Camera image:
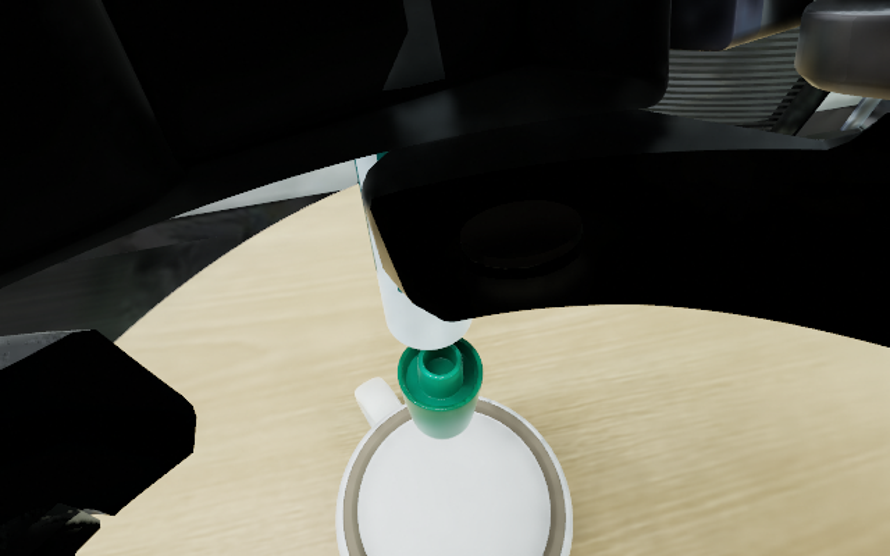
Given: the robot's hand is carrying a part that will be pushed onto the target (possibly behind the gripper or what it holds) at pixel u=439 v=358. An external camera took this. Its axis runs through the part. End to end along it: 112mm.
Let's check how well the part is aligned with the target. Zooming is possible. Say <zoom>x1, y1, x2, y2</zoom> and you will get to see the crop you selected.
<zoom>350, 240, 520, 410</zoom>
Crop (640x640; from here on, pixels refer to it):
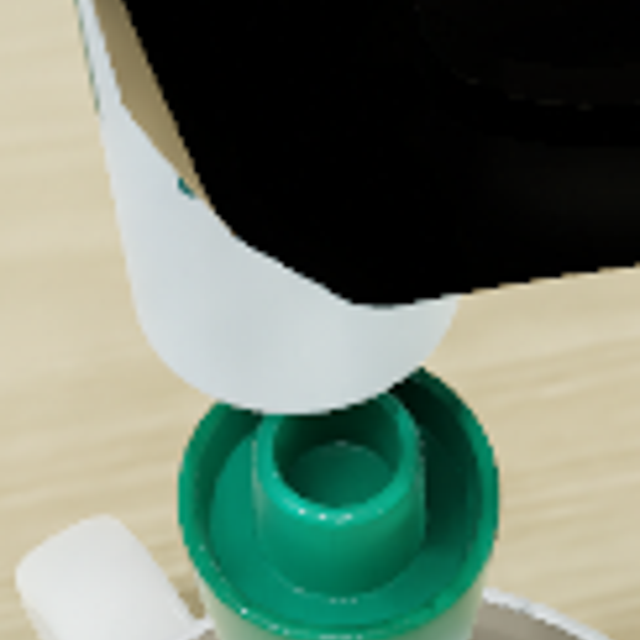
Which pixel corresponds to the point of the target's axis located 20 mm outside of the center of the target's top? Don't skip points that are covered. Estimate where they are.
(328, 250)
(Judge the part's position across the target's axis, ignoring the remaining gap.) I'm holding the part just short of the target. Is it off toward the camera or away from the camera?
It's off away from the camera.
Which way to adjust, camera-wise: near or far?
Near.
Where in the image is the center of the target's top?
(337, 446)
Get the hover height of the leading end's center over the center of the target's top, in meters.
0.005 m
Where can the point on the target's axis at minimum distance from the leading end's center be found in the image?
(335, 402)
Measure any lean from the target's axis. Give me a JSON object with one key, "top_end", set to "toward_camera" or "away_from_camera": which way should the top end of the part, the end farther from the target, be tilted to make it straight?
{"top_end": "toward_camera"}
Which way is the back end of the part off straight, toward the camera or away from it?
Away from the camera, by 4°.
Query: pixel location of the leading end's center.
(298, 278)
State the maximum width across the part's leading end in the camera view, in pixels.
328 px
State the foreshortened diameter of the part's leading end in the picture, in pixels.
266 px
